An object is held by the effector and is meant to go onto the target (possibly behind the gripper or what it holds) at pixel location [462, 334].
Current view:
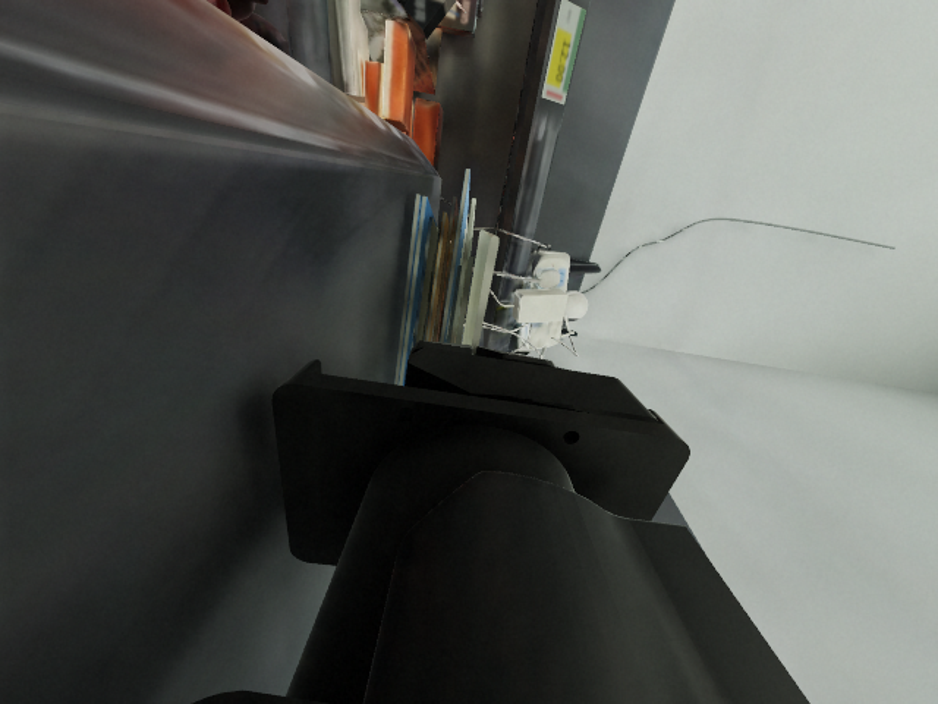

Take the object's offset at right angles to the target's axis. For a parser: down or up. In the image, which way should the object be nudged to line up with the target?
down

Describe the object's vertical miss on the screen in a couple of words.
Too far up

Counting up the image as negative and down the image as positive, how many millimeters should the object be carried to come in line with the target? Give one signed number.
+16.9 mm
